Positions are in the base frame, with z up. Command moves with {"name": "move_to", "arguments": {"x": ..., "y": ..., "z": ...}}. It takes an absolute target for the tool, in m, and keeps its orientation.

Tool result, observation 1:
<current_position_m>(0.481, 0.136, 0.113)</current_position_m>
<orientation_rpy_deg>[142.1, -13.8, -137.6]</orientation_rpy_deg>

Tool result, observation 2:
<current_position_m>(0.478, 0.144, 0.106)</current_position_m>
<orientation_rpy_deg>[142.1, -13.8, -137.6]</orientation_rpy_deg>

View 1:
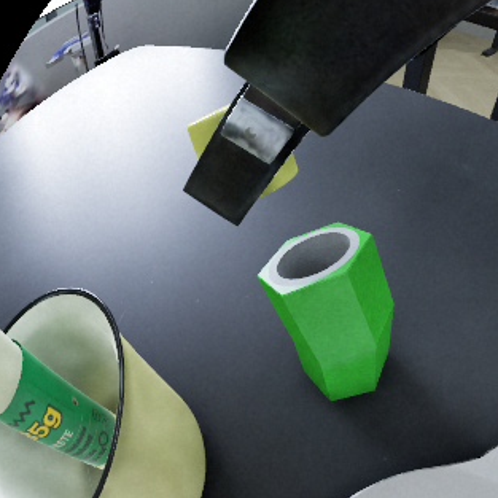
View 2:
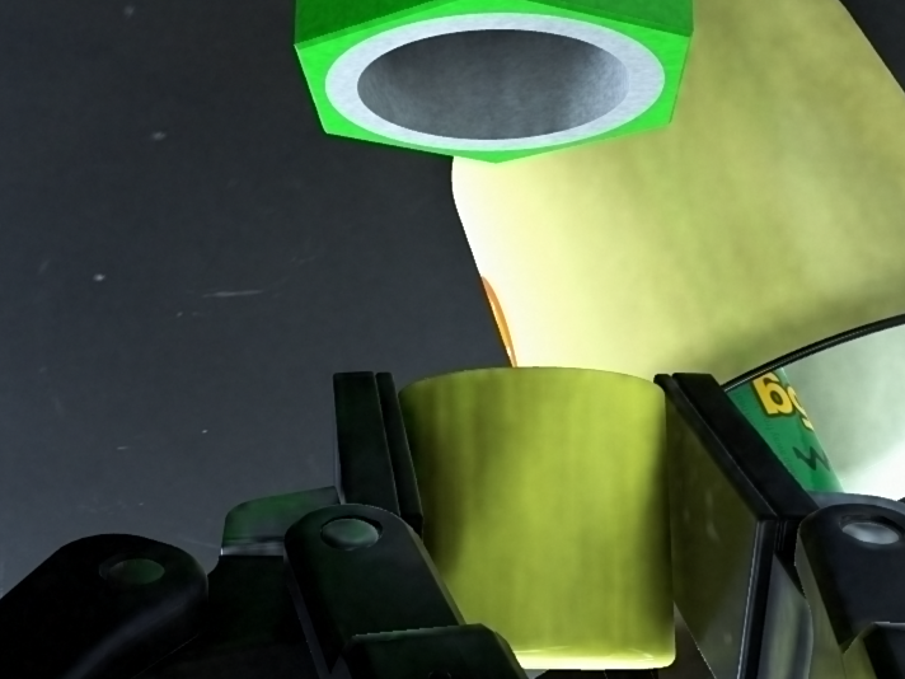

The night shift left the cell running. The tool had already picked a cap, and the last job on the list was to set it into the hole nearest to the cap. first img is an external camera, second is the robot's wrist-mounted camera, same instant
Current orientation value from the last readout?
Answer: [142.1, -13.8, -137.6]
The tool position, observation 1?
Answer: (0.481, 0.136, 0.113)
